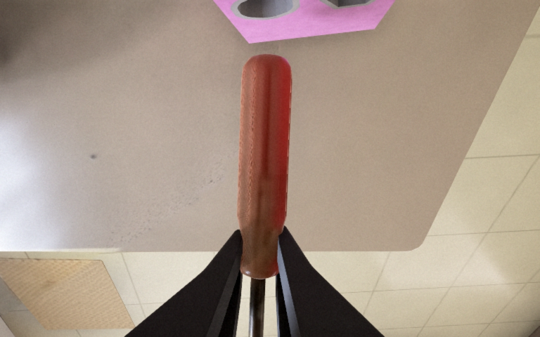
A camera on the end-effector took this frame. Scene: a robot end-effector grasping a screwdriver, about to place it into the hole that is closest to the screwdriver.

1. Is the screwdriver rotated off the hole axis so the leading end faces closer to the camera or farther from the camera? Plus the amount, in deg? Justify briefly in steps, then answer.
If it were straight, the screwdriver would be seen about 78° from end-on
It's seen about 71° from end-on
Its back end leans 78 - 71 = 7° closer to the camera, so its leading end points farther from the camera
So: farther, 7 deg
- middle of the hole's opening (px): (265, 7)
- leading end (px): (268, 56)
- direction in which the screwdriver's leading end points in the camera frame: [0.04, -1.00, -0.04]
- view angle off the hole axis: 70 deg
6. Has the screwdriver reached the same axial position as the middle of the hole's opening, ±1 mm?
no
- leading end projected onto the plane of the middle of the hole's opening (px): (264, 7)
